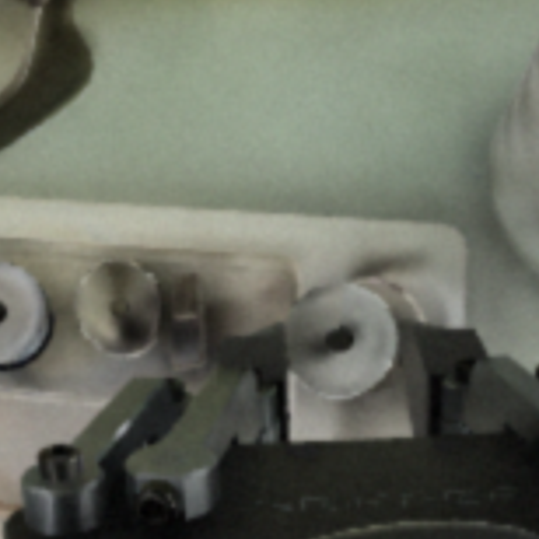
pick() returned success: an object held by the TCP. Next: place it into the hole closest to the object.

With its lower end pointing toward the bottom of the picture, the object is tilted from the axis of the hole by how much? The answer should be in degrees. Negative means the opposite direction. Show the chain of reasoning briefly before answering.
Lower end at [337, 343]
10 mm back along its center line: [339, 339]
If it were straight, that would be at [339, 335]
The difference has a component of 4.3 px toward the bottom of the picture
At about 4.39 px/mm, that's 4.3 / 4.39 = 1.0 mm
Its back end leans asin(1.0 / 10) = 6° that way, so its lower end points toward the top of the picture
=> -6
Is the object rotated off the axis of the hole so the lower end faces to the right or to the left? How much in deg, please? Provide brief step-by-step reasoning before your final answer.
Lower end at [337, 343]
10 mm back along its center line: [339, 339]
If it were straight, that would be at [339, 335]
The difference has a component of 0.2 px to the right
At about 4.48 px/mm, that's 0.2 / 4.48 = 0.0 mm
Its back end leans asin(0.0 / 10) = 0° that way
=> 0 degrees
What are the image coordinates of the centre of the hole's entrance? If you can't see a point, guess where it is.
[368, 334]
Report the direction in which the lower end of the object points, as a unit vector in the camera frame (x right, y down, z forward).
[0.01, 0.23, 0.97]
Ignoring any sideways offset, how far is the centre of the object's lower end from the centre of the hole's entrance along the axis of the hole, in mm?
Hard to tell when looking along the axis: roughly 0 to 12 mm. A look from the side would settle it.
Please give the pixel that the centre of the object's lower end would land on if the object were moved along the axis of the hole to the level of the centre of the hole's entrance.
[337, 344]
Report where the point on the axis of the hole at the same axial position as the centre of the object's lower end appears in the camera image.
[369, 332]
